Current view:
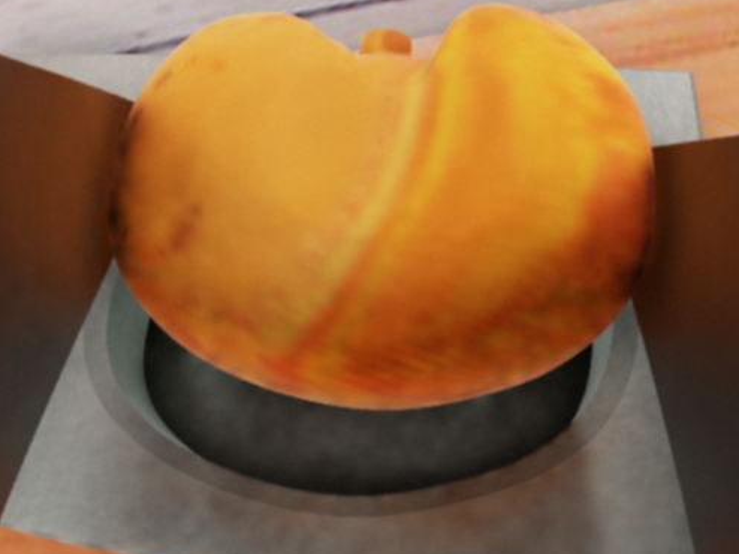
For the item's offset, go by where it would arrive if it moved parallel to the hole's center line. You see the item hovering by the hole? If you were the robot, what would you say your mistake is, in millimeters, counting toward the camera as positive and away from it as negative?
-7 mm
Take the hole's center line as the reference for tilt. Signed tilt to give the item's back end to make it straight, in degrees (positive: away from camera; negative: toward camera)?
+15°
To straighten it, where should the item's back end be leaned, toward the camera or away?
It should be leaned away from the camera.
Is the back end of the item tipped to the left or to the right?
right
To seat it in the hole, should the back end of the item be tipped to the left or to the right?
left
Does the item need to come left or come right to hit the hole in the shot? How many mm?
Left, 5 mm
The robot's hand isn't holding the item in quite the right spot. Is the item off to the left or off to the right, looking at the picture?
It's off to the right.
